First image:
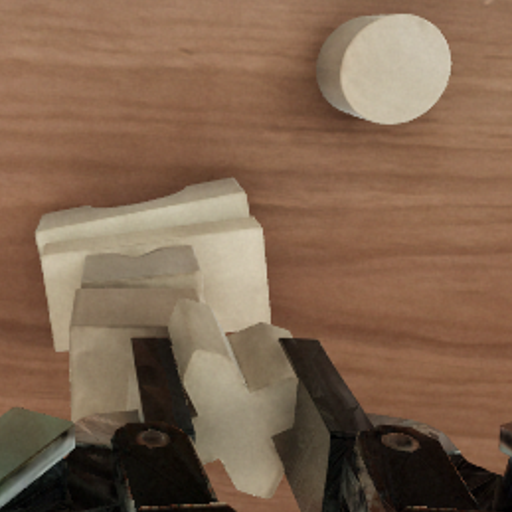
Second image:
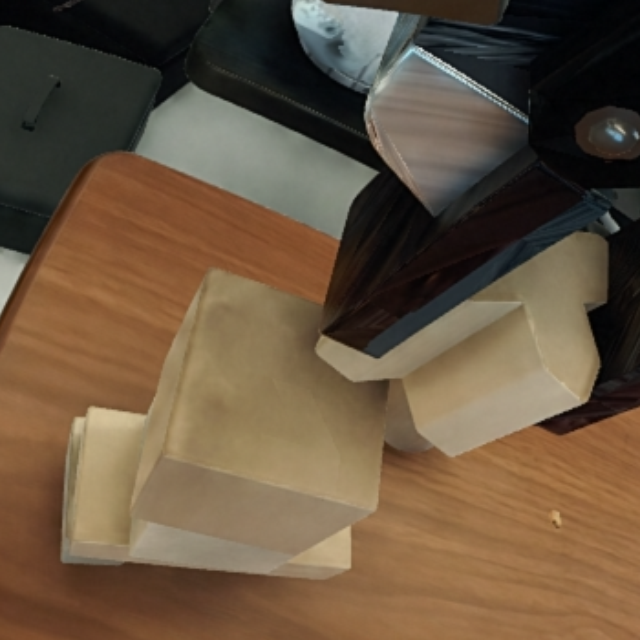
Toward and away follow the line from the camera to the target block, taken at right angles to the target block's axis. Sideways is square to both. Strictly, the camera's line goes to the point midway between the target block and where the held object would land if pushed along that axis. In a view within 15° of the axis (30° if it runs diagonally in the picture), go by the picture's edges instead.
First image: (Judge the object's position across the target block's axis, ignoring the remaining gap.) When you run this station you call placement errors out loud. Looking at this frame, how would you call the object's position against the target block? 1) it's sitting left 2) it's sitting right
2

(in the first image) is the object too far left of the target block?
no

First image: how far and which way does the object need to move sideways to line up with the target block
15.9 mm left

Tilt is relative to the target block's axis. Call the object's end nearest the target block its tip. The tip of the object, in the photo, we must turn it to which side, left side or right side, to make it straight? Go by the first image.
right

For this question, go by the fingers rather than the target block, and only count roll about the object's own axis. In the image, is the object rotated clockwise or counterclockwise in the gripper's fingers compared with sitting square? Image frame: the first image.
clockwise

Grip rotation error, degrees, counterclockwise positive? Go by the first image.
-18°

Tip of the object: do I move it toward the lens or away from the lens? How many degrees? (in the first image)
Away from the lens, 5°

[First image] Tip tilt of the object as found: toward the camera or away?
As found, the tip is tilted 5° toward the camera.

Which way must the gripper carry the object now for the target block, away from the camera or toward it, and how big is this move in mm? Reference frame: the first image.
Away from the camera, 5.9 mm.

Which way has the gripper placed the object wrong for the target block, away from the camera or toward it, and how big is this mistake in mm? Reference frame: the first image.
Toward the camera, 5.9 mm.

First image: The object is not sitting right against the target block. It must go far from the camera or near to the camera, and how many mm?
Far from the camera, by 5.9 mm.

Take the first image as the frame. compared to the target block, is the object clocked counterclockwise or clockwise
clockwise

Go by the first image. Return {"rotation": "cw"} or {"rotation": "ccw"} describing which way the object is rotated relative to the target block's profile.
{"rotation": "cw"}

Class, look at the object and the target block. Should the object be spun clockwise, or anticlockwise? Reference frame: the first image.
anticlockwise
